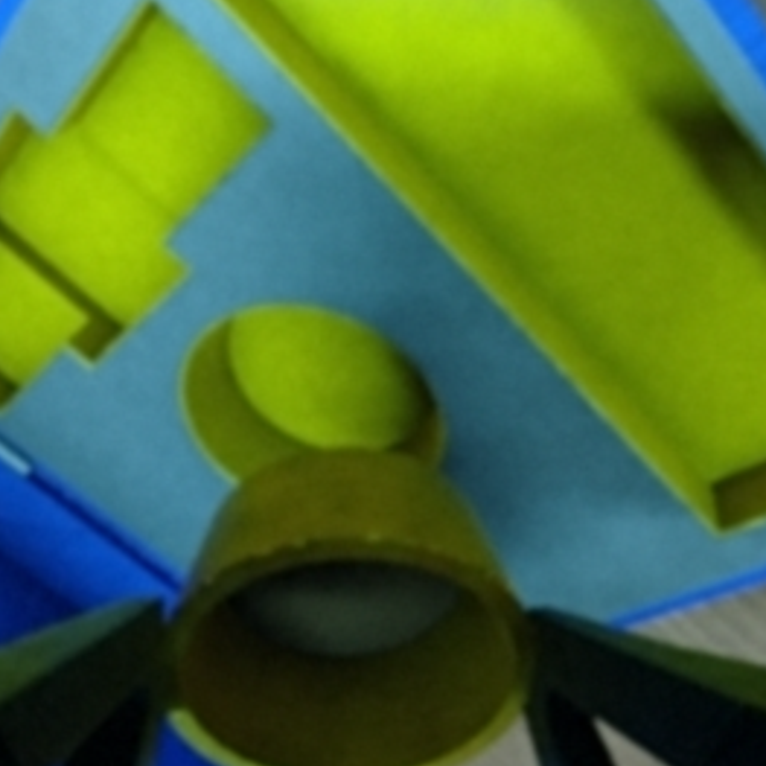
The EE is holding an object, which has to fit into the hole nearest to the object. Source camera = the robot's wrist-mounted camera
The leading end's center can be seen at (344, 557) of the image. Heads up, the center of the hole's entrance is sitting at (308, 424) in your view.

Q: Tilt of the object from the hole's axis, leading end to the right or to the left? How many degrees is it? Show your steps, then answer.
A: Leading end at (344, 557)
20 mm back along its center line: (347, 648)
If it were straight, that would be at (313, 653)
The difference has a component of 29.0 px to the right
At about 6.31 px/mm, that's 29.0 / 6.31 = 4.6 mm
Its back end leans asin(4.6 / 20) = 13° that way, so its leading end points to the left
=> 13° left

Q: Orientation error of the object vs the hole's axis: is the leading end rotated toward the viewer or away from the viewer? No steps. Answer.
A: Away

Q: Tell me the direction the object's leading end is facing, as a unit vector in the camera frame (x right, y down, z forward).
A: [-0.04, -0.50, 0.86]

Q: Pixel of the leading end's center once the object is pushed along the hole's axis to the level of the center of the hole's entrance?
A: (379, 444)
